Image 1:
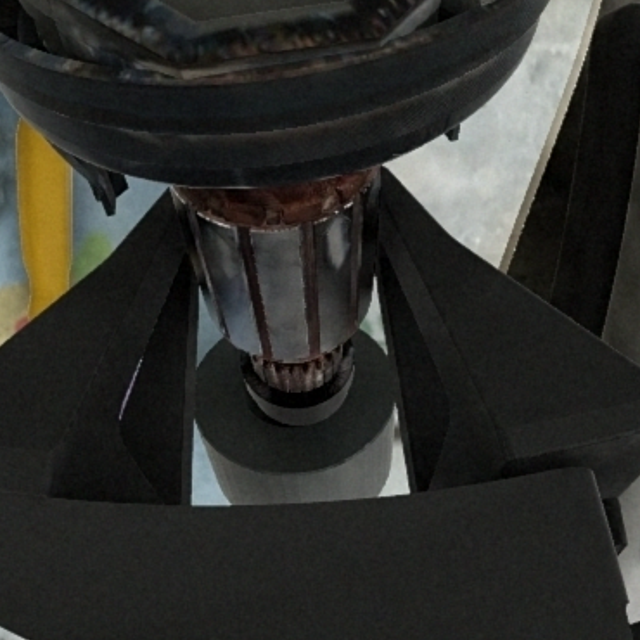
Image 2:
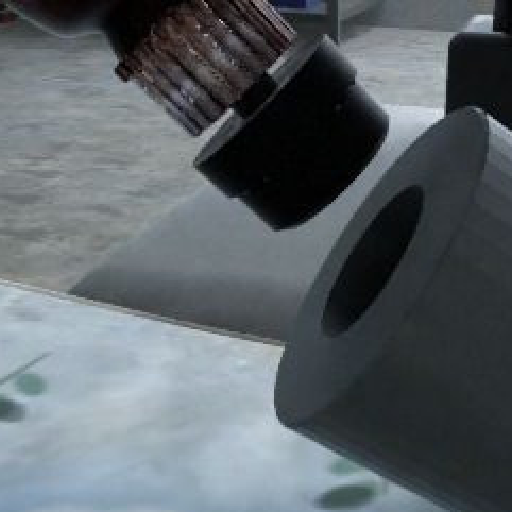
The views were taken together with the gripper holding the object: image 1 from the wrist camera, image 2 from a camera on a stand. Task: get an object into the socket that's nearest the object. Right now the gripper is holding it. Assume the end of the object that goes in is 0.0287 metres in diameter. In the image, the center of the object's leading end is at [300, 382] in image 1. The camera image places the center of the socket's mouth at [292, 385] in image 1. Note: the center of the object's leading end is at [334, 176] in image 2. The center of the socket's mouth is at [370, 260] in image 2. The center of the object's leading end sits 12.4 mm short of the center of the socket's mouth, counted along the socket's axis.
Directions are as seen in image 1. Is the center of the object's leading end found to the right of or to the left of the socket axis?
Right
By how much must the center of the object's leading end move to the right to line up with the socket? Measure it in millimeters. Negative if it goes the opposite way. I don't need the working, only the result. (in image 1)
-2.2
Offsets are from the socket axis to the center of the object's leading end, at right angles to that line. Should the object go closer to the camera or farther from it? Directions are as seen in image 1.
Farther
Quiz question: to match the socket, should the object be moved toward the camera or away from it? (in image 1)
Away from it
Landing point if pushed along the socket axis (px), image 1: [303, 407]
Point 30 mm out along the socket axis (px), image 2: [210, 161]
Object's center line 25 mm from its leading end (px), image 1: [295, 342]
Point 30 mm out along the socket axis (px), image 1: [283, 320]
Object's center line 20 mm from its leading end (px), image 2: [243, 84]
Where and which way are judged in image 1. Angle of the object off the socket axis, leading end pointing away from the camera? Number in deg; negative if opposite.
12.2
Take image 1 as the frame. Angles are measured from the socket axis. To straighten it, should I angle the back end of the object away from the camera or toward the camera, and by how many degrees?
Away from the camera, 12.2 degrees
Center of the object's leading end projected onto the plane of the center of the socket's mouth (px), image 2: [396, 217]
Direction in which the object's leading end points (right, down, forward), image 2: [0.66, 0.65, 0.39]
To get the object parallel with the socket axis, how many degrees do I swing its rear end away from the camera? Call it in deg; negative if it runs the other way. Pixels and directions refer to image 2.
2.5
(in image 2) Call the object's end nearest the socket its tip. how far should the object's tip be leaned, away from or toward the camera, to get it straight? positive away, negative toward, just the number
-2.5°
